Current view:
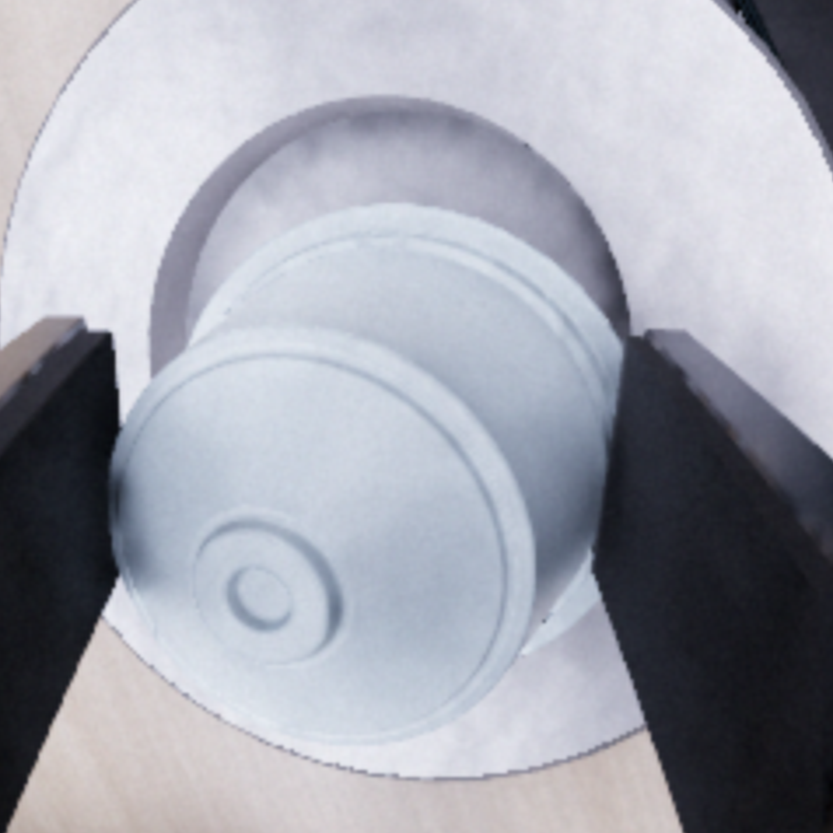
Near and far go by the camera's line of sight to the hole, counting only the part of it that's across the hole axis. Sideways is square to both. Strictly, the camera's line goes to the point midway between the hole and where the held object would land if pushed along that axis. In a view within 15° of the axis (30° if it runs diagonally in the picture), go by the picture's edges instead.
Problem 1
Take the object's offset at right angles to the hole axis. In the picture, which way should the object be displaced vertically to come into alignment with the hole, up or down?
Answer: Up
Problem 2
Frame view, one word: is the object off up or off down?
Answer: down
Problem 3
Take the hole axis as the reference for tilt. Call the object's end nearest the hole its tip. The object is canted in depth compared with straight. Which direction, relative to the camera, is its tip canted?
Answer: Toward the camera
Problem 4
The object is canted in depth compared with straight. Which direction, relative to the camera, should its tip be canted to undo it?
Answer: Away from the camera
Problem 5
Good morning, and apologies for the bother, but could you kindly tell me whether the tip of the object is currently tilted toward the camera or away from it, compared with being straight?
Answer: Toward
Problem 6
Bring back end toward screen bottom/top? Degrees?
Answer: Toward screen top, 4.2°
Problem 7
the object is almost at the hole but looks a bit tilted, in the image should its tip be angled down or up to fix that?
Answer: its tip should be angled down.
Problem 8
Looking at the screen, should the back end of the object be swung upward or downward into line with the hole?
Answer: upward
